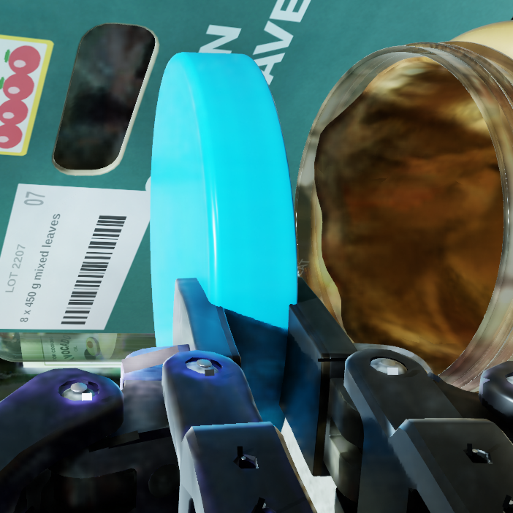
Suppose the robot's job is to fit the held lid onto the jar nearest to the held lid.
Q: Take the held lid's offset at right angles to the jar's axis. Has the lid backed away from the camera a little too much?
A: Yes
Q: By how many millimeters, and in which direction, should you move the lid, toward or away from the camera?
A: 7 mm toward the camera
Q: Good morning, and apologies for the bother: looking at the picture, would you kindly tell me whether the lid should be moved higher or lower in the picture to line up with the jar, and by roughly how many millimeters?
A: Higher, by 10 mm
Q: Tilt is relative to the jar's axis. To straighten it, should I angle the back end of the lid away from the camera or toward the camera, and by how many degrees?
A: Toward the camera, 12 degrees
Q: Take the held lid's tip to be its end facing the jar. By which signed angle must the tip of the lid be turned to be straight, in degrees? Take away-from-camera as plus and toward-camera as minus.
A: +12°
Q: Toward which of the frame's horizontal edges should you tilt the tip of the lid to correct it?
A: Toward the bottom edge
